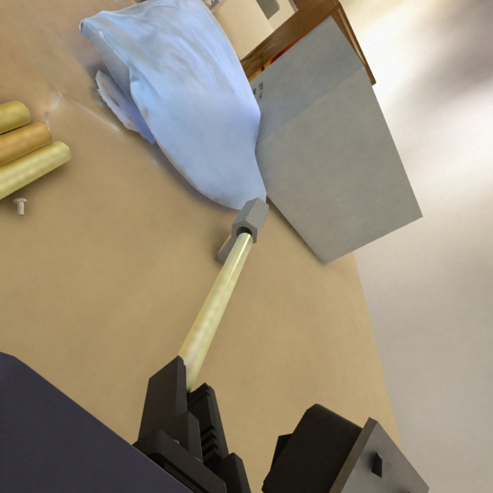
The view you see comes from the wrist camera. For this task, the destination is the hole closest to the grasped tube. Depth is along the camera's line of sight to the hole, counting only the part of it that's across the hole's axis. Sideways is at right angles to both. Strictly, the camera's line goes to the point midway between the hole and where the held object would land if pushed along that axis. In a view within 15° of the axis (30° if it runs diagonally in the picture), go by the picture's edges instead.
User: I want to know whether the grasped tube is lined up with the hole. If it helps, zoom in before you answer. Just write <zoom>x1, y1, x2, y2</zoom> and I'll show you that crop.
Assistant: <zoom>210, 190, 310, 290</zoom>
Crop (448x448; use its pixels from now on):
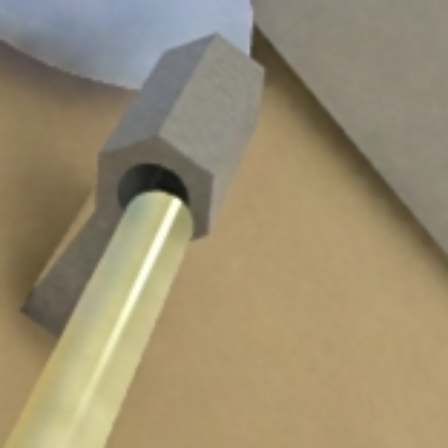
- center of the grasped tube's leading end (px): (159, 223)
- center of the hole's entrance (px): (152, 196)
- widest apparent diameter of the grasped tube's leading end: 70 px
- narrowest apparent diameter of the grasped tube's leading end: 60 px
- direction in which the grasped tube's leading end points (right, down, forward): [0.22, -0.49, 0.85]
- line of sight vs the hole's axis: 32 deg
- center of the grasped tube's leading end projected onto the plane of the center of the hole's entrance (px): (177, 187)

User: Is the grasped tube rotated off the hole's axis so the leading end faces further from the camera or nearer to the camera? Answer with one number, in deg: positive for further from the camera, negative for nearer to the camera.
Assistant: 1

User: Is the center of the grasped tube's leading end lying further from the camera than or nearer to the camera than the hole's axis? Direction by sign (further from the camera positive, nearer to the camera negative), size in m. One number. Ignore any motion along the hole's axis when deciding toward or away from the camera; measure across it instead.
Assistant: -0.0043

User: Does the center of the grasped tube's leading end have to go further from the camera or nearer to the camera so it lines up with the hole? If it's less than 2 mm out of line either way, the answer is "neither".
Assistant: further
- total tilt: 2 deg
